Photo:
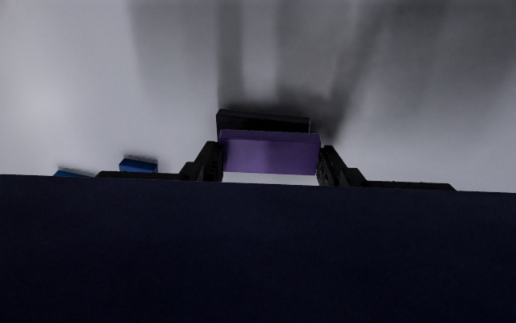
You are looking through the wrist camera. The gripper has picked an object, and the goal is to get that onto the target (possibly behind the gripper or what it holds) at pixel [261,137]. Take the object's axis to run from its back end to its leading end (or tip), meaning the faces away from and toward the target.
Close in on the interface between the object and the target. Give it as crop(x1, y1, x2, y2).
crop(160, 70, 340, 250)
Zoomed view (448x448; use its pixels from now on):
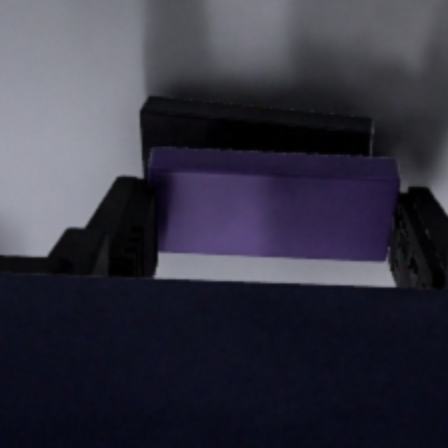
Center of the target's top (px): [251, 168]
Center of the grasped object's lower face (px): [271, 193]
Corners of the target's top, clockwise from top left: [136, 108], [372, 132], [364, 225], [142, 200]
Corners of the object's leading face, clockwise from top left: [151, 144], [398, 155], [383, 239], [153, 229]
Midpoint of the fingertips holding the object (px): [271, 224]
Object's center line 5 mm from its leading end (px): [271, 211]
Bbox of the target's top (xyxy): [136, 108, 372, 225]
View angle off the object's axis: 39 deg
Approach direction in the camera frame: [0.19, -0.57, 0.80]
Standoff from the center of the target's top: 7.0 mm
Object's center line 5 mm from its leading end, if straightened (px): [267, 209]
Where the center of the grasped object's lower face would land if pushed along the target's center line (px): [278, 173]
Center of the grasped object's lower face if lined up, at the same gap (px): [244, 188]
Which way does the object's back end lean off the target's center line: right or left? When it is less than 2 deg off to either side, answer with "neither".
Right
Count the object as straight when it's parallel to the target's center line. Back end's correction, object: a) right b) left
b
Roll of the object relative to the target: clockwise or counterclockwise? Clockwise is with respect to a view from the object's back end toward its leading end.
Clockwise
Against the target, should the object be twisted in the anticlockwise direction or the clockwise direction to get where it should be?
anticlockwise
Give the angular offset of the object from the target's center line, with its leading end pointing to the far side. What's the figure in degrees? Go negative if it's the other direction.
-4
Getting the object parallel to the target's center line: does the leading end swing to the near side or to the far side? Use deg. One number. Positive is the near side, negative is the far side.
-4
